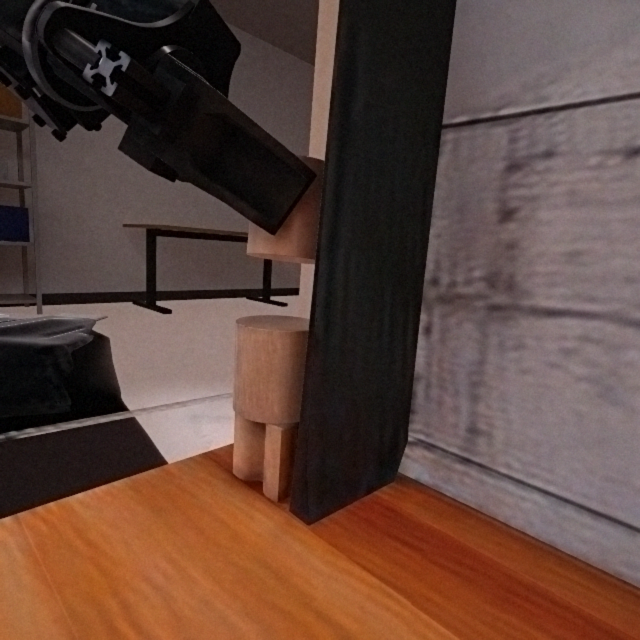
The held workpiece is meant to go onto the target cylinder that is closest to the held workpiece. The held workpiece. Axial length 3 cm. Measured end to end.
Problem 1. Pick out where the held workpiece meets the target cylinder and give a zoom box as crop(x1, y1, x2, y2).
crop(130, 180, 360, 410)
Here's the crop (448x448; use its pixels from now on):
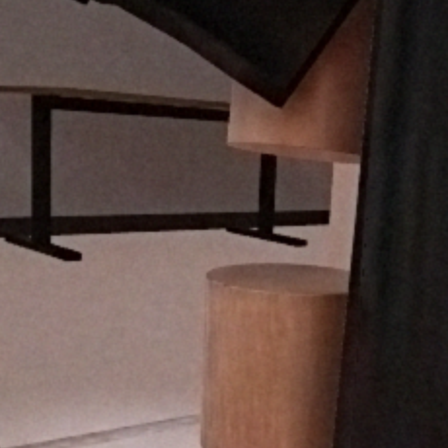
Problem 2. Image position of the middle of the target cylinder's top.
[292, 276]
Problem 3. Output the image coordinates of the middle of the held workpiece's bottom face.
[311, 154]
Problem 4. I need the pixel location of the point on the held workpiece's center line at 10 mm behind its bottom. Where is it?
[317, 96]
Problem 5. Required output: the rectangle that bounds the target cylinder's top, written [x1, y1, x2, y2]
[205, 262, 377, 294]
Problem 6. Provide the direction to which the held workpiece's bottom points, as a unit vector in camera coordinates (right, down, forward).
[-0.11, 0.99, 0.06]
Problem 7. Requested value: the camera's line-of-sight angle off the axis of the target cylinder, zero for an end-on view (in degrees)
80
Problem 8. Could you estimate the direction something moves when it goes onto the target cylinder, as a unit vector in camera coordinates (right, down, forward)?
[-0.07, 0.98, 0.16]
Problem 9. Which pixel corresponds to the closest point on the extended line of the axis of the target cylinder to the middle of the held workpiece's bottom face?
[298, 154]
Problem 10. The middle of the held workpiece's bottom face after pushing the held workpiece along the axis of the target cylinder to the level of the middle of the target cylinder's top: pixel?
[304, 274]
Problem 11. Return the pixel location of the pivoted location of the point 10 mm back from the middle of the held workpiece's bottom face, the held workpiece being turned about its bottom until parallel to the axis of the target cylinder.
[314, 95]
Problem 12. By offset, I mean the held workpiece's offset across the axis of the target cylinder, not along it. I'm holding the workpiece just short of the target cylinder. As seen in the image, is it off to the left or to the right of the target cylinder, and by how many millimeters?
To the right, 2.1 mm
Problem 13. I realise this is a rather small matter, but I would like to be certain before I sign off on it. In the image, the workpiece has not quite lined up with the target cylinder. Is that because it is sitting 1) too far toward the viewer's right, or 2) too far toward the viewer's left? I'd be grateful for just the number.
1
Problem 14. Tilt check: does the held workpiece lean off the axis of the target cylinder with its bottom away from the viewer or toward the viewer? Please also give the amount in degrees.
5 deg toward
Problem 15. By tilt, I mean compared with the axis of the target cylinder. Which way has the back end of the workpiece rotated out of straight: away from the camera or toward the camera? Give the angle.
Away from the camera, 5°
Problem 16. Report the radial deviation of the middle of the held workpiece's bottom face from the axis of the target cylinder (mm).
4.1
